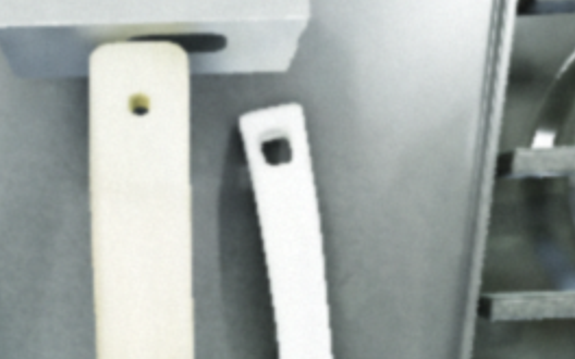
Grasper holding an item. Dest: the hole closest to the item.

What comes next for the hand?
Tilt the item's tail end 5 degrees away from the camera, pivoting on its leading end. Shift the item 10.2 mm right and 1.1 mm away from the camera. Then push it straight in.

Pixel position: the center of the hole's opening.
x=176, y=43

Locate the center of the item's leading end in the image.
x=138, y=49

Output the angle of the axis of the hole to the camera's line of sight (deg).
55 degrees

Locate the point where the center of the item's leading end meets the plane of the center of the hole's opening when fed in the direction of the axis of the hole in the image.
x=138, y=42
